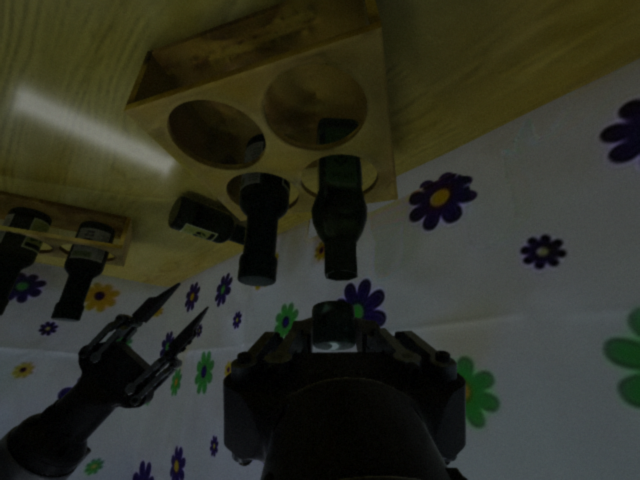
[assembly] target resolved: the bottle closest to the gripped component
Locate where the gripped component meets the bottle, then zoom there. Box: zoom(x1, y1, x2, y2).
zoom(280, 250, 410, 380)
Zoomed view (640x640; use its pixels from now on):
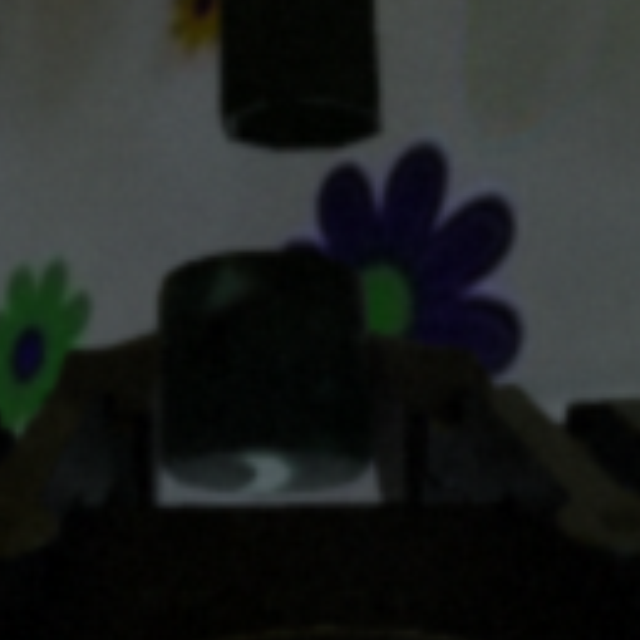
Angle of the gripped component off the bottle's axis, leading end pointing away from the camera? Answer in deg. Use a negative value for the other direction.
7
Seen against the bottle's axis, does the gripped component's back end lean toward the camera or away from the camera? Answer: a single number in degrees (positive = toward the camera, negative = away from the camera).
7
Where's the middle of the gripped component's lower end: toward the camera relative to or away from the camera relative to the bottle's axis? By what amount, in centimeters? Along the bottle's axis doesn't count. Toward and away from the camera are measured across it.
Can't tell exactly from this view: probably between 0.3 cm away and 1.4 cm away. I'd look again from closer, or from another side.
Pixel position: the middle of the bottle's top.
(302, 127)
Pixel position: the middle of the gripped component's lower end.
(261, 279)
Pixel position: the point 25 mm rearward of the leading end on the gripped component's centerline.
(266, 447)
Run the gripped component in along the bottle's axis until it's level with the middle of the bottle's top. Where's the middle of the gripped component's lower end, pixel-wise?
(259, 140)
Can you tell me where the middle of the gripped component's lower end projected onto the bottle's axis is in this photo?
(307, 270)
